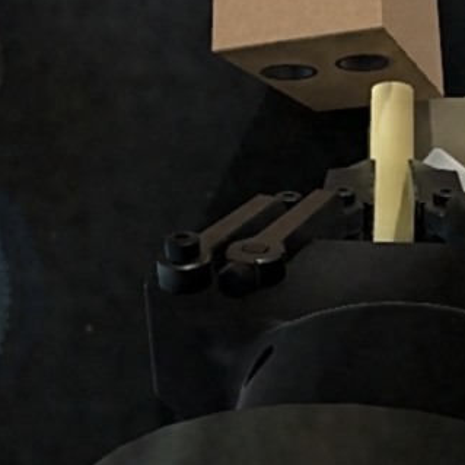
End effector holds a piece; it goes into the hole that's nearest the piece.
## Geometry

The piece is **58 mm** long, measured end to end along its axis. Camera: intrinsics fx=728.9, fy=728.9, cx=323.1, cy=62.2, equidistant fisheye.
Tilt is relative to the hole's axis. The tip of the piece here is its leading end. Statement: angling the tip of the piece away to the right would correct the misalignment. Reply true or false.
false
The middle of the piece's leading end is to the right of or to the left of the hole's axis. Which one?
right
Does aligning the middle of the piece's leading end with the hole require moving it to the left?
yes
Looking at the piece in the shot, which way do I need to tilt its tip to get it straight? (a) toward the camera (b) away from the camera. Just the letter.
a
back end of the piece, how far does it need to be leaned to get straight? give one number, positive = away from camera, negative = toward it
+7°
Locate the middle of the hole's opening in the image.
(364, 63)
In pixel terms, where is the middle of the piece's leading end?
(392, 89)
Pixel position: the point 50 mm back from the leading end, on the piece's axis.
(390, 236)
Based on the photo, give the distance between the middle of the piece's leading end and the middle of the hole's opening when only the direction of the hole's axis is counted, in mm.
9.6 mm
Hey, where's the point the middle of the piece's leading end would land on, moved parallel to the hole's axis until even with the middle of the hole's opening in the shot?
(391, 62)
